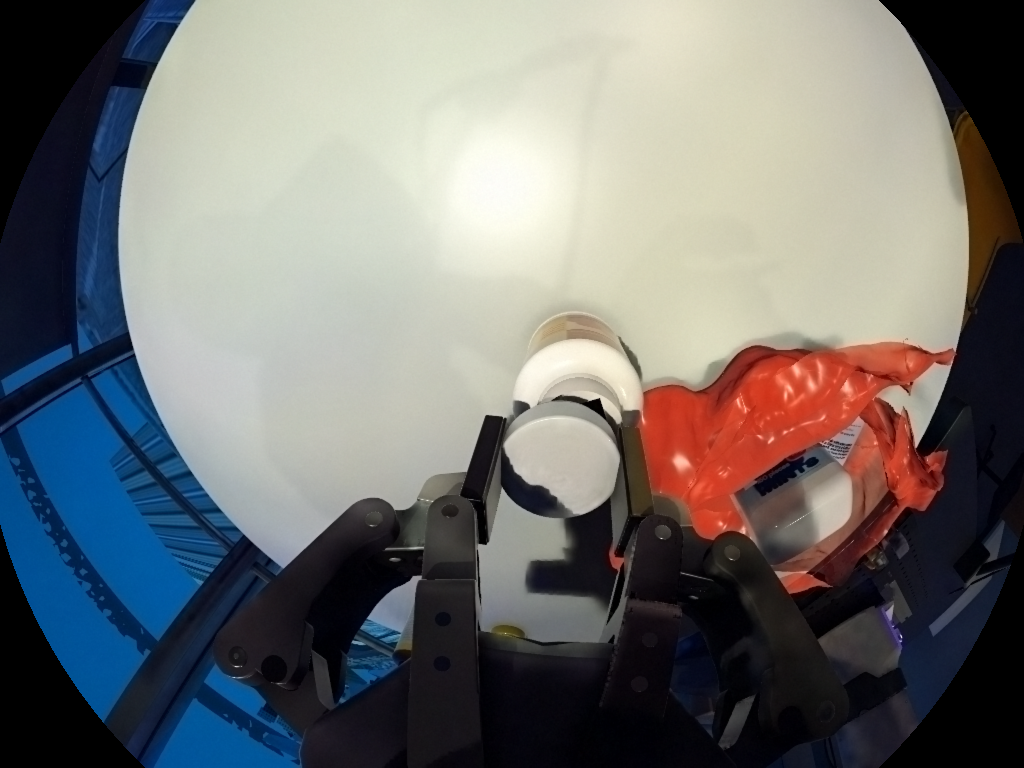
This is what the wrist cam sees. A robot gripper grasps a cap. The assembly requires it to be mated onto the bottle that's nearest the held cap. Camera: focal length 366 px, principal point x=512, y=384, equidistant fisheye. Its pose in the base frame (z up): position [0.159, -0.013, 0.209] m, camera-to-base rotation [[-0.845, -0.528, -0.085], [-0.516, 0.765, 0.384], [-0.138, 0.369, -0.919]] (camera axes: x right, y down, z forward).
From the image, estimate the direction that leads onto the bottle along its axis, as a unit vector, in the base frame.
[0.00, 0.00, -1.00]
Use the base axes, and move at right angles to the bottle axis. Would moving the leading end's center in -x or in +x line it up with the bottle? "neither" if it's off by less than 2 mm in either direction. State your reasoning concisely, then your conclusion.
Move right ≈ 7.2 mm, along [-0.81, -0.58, 0.00]
Move away from the camera ≈ -3.0 mm, along [-0.58, 0.81, 0.00]
x: 7.2 × -0.81 + -3.0 × -0.58 = -4.1 mm
So: -x
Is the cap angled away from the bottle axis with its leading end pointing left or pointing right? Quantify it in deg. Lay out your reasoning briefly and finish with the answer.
Leading end at x=559, y=447
10 mm back along its center line: x=559, y=463
If it were straight, that would be at x=559, y=463
The difference has a component of 0.4 px right
At about 3.04 px/mm, that's 0.4 / 3.04 = 0.1 mm
Its back end leans asin(0.1 / 10) = 1° that way, so its leading end points left
So: left, 1°
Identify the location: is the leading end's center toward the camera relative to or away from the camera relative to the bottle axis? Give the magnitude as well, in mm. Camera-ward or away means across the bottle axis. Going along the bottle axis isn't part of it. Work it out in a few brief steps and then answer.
Leading end at x=559, y=447, bottle at x=579, y=431
Gap along the axis ≈ 6.1 mm
Pushed straight on, it lands at x=560, y=438
Its miss has a component of 7.3 px away from the camera
Scale that way ≈ 2.39 px/mm
Offset = 7.3 / 2.39 = 3.1 mm
So: away, 3.1 mm
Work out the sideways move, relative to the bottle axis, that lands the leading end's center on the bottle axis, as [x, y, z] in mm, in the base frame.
[-4.0, -6.7, 0.0]
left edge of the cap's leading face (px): x=508, y=447
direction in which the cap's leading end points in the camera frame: [0.13, -0.36, 0.92]
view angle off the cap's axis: 31°
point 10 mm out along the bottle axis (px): x=580, y=445
